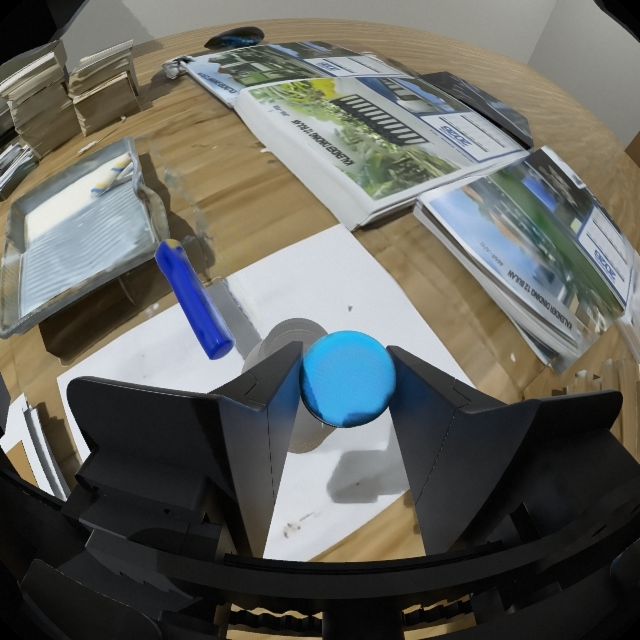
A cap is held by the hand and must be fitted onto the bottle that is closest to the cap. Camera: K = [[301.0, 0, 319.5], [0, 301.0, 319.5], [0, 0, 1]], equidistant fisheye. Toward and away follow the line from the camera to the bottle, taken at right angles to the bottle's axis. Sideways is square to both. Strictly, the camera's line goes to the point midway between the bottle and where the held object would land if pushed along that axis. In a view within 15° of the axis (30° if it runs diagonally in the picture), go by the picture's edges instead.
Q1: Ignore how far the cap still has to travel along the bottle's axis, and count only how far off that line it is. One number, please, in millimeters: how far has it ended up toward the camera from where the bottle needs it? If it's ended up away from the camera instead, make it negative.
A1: +7 mm
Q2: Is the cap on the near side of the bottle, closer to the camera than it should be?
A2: Yes
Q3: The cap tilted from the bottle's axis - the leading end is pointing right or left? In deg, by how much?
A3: 1 degree right
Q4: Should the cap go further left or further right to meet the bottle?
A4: left
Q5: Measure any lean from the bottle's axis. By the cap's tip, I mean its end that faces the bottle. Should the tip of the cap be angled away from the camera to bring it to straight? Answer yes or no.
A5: no
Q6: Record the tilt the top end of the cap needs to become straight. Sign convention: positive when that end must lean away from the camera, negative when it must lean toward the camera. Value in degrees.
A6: 6°
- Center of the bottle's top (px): (298, 348)
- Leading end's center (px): (343, 383)
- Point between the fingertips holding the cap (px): (338, 356)
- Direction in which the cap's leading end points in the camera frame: [-0.05, 0.34, 0.94]
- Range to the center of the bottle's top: 11.4 cm
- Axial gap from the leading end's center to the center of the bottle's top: 3 mm
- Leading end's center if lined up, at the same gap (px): (299, 345)
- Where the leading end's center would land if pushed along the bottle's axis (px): (341, 385)
